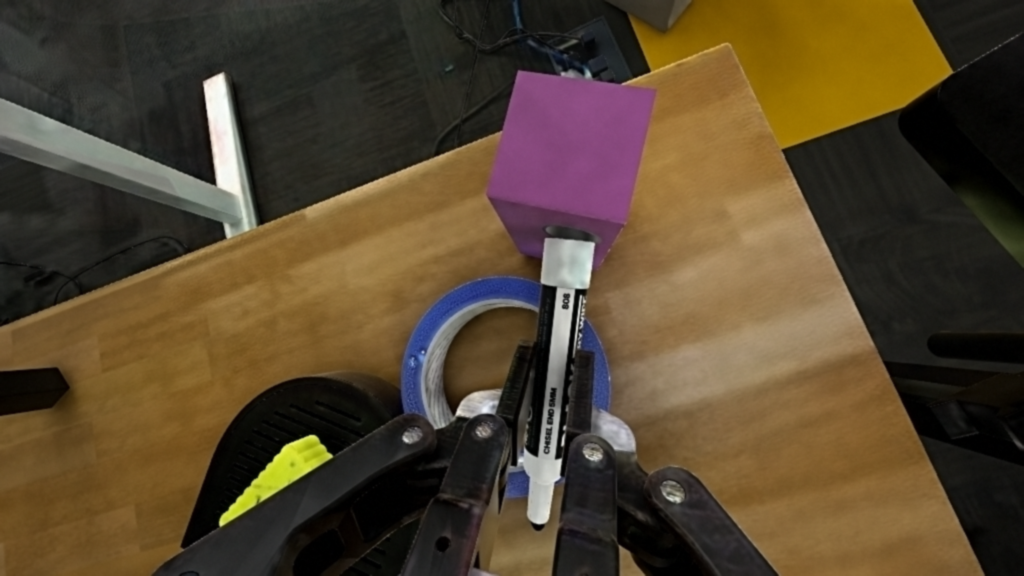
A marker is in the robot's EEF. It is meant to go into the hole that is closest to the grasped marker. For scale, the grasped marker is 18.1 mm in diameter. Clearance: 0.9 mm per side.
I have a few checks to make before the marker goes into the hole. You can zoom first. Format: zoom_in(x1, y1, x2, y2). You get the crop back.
zoom_in(430, 180, 680, 430)
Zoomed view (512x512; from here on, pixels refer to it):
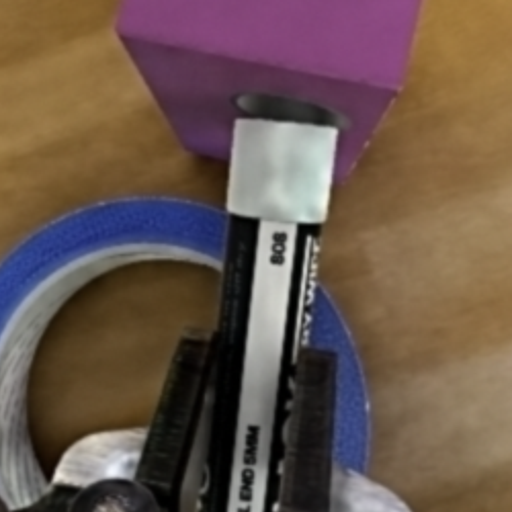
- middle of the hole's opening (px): (290, 113)
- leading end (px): (286, 123)
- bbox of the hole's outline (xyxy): [237, 94, 344, 129]
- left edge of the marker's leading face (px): (235, 118)
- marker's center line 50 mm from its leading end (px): (255, 391)
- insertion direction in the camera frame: [0.24, -0.97, 0.07]
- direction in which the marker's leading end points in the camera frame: [0.10, -0.99, -0.12]
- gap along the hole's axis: 0.28 cm
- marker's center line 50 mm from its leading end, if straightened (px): (219, 397)
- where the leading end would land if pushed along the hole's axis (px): (289, 108)
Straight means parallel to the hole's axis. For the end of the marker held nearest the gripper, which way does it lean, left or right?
right
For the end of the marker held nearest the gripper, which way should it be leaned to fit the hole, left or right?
left
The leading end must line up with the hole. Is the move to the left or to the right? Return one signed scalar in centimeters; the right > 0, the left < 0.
0.03
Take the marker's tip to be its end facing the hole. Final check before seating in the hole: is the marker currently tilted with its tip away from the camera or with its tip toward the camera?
It is tilted with its tip 12° toward the camera.
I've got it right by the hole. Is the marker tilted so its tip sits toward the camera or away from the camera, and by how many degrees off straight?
Tip toward the camera, 12°
